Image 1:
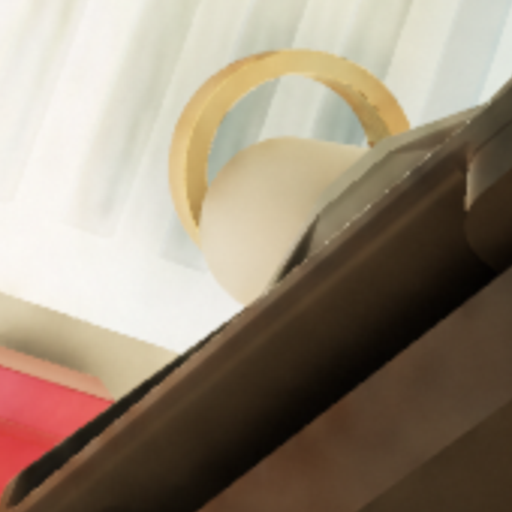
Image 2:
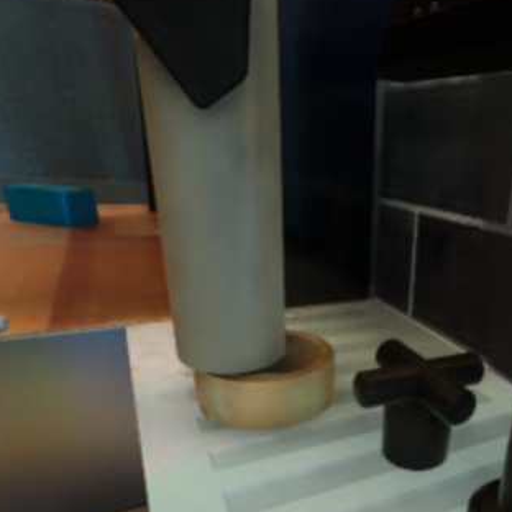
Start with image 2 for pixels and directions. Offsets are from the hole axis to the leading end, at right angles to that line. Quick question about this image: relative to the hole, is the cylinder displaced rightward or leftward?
It's displaced leftward.

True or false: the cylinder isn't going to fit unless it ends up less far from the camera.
False

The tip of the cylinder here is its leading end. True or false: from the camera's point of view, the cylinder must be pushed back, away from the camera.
True

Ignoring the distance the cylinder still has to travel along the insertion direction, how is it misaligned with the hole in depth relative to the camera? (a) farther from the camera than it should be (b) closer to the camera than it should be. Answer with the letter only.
b
